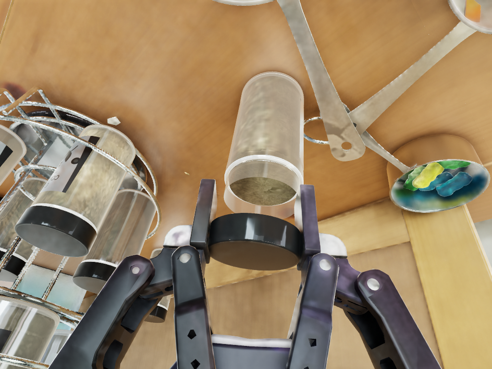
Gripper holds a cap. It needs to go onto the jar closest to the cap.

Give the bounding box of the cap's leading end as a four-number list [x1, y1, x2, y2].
[209, 212, 301, 248]
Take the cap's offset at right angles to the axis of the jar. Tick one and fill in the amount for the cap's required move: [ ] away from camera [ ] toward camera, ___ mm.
Toward camera, 2 mm
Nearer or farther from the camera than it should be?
farther
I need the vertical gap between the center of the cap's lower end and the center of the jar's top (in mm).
27 mm
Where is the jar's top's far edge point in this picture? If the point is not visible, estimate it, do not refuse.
x=260, y=205
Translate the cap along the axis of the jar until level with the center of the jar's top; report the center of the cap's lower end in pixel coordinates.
x=260, y=188
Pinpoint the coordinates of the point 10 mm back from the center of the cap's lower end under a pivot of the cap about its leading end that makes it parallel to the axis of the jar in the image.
x=252, y=251
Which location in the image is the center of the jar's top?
x=263, y=186
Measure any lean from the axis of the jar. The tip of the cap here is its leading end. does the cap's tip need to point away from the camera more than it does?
yes
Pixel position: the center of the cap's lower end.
x=254, y=232
